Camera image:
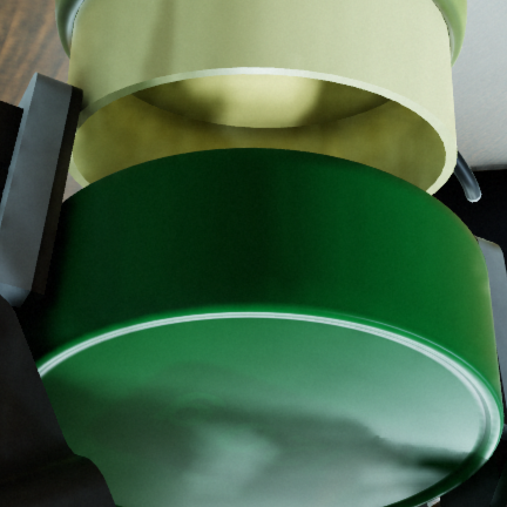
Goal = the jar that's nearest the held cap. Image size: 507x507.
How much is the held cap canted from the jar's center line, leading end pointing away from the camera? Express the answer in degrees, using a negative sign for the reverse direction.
17

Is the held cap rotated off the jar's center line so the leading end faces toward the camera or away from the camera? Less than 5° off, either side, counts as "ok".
Away
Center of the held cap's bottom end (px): (257,302)
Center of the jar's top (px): (260,166)
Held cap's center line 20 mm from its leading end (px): (254,425)
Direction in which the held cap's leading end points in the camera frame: [-0.02, -0.76, 0.64]
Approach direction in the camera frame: [-0.01, -0.92, 0.40]
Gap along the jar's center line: 22.1 mm
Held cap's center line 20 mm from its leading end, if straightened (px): (255,439)
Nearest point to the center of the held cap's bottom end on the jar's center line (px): (258,301)
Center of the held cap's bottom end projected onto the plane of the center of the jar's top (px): (259,167)
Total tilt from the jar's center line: 17°
